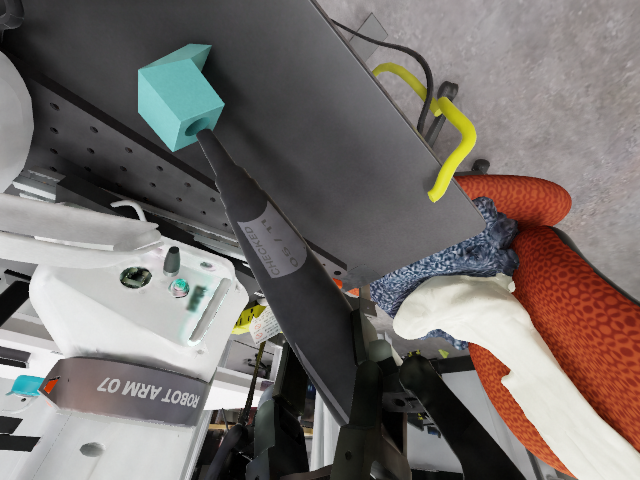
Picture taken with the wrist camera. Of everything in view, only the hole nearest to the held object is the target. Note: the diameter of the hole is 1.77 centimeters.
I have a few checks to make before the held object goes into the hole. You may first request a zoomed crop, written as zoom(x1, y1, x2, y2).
zoom(160, 90, 260, 190)
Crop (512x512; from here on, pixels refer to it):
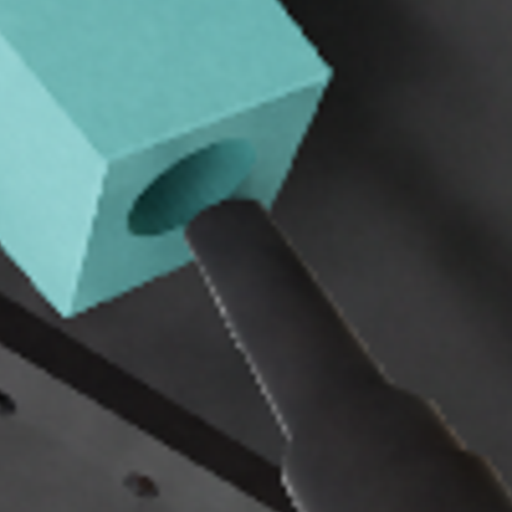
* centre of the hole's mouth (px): [192, 188]
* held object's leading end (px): [225, 224]
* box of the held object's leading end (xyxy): [183, 196, 266, 251]
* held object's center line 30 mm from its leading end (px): [361, 445]
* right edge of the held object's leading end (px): [264, 204]
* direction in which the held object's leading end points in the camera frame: [-0.51, -0.86, -0.06]
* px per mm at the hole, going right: 8.6
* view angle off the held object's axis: 62 degrees
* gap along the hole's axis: 4.8 mm
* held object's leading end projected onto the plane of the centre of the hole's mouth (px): [196, 188]
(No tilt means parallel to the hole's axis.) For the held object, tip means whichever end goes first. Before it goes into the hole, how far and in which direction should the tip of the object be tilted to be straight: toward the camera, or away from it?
11° toward the camera
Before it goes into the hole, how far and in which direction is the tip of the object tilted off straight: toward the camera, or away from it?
11° away from the camera
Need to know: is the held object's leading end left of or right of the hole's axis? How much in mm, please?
right, 0.4 mm
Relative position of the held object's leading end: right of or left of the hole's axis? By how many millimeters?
right, 0.4 mm
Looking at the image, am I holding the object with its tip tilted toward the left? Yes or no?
No
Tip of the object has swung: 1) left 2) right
2
